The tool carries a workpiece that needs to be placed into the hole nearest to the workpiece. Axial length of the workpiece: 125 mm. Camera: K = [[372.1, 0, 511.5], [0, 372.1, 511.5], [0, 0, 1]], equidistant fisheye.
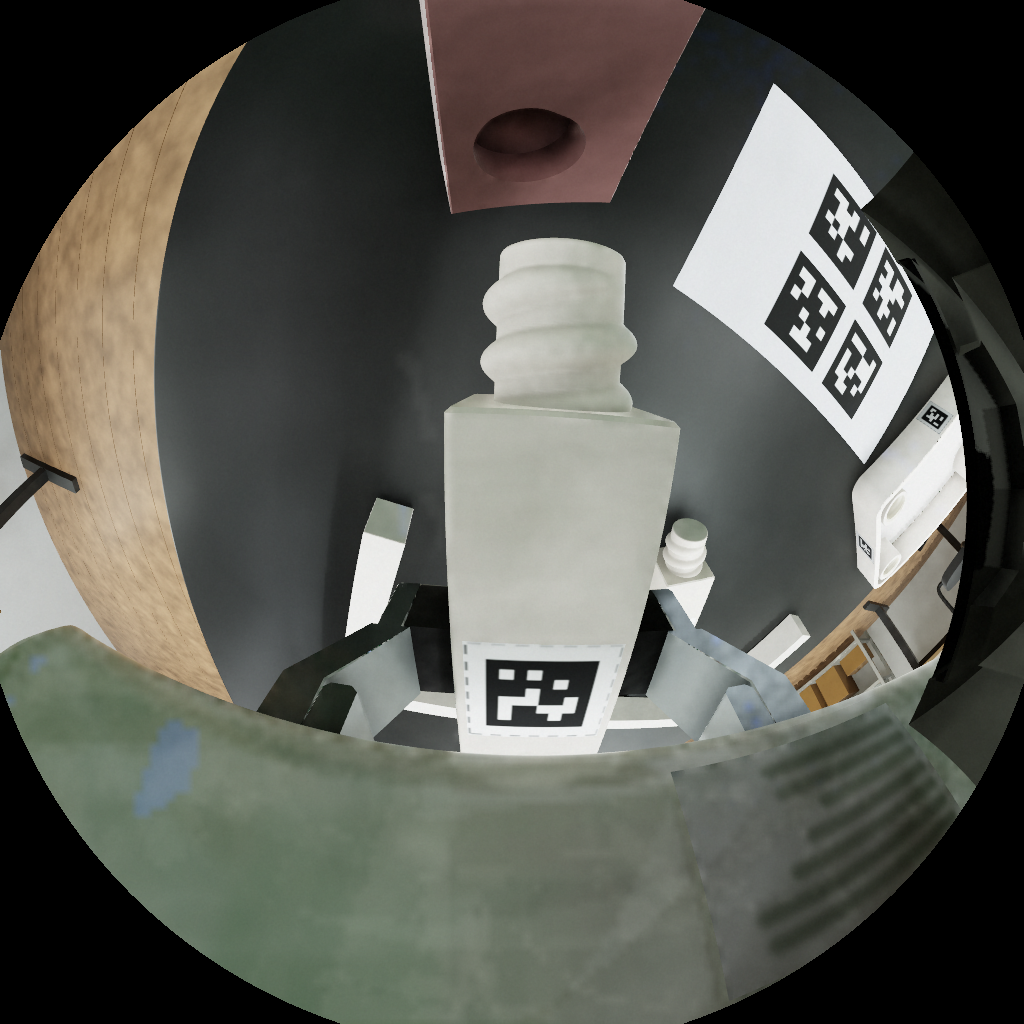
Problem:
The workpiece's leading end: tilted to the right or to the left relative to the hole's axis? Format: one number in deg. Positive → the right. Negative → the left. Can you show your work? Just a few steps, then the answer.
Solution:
Leading end at [562, 257]
50 mm back along its center line: [545, 539]
If it were straight, that would be at [628, 560]
The difference has a component of 86.0 px to the left
At about 5.85 px/mm, that's 86.0 / 5.85 = 14.7 mm
Its back end leans asin(14.7 / 50) = 17° that way, so its leading end points to the right
Final answer: 17
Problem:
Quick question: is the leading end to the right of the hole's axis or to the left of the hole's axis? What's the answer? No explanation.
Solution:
Left
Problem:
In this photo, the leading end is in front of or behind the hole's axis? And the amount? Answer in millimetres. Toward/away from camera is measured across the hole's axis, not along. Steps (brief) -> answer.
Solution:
Leading end at [562, 257], hole at [531, 146]
Gap along the axis ≈ 39.9 mm
Pushed straight in, it lands at [515, 123]
Its miss has a component of 26.6 px toward the viewer
Scale that way ≈ 3.09 px/mm
Offset = 26.6 / 3.09 = 8.6 mm
Final answer: In front, 8.6 mm
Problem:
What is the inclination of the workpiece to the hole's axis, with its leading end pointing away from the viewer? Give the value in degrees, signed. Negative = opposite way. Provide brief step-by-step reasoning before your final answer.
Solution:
If it were straight, the workpiece would be seen about 59° from end-on
It's seen about 72° from end-on
Its back end leans 72 - 59 = 13° away from the viewer, so its leading end points toward the viewer
Final answer: -13
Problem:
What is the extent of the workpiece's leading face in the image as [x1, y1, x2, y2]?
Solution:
[500, 236, 625, 273]
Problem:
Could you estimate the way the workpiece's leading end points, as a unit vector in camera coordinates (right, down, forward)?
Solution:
[0.04, -0.93, -0.36]
